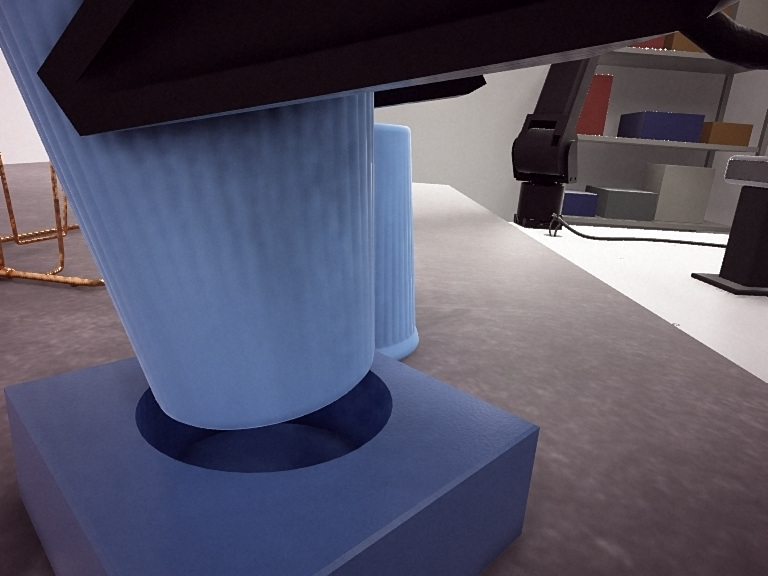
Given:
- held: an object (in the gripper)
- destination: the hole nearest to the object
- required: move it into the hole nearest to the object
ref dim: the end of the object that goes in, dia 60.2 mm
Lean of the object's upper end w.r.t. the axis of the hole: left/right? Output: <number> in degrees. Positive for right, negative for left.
-10.3
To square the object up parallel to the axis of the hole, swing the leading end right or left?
Left
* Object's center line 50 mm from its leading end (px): (231, 173)
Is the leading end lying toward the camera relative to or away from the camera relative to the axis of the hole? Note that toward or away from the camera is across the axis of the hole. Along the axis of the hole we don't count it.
Away
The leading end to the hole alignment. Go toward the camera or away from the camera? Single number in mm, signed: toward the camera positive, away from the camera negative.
2.8
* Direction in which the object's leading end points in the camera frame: [0.10, 0.94, 0.33]
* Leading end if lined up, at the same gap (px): (271, 374)
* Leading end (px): (270, 369)
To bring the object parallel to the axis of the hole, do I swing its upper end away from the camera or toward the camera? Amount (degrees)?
Away, 0.9°
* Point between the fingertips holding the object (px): (160, 118)
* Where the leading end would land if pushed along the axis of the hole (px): (270, 390)
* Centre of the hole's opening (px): (270, 395)
